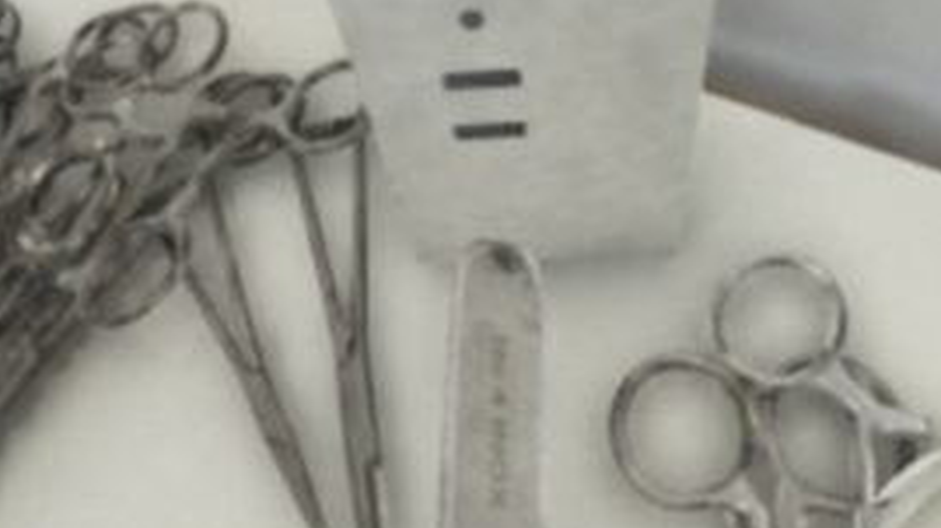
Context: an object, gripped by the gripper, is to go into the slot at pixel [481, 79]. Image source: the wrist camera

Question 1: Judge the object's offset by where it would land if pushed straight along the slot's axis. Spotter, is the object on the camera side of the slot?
Yes
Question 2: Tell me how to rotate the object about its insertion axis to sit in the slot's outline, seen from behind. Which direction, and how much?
Counterclockwise, 18 degrees
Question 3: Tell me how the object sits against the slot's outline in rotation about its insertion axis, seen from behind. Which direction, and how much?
Clockwise, 18 degrees
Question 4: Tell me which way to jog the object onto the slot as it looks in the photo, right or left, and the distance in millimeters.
Left, 4 millimeters
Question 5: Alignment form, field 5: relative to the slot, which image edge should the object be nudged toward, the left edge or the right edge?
Left edge
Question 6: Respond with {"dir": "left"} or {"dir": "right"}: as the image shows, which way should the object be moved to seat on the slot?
{"dir": "left"}
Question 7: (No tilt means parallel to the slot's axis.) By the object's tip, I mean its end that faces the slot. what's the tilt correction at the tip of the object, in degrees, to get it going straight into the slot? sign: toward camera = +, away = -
+4°
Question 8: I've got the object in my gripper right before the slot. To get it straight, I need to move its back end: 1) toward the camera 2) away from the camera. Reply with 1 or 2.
2
